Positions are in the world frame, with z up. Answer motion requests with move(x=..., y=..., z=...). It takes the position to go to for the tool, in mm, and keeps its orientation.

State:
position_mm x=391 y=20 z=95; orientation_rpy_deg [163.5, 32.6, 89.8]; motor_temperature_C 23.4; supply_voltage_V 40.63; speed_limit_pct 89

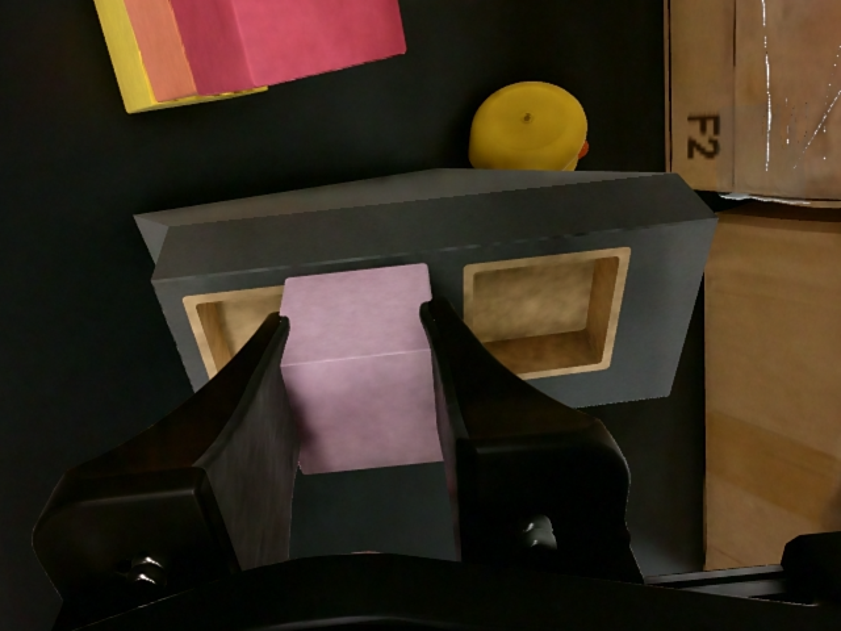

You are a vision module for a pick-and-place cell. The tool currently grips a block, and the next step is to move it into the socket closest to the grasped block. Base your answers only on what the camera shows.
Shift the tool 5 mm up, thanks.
move(x=391, y=20, z=100)

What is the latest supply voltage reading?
40.63 V
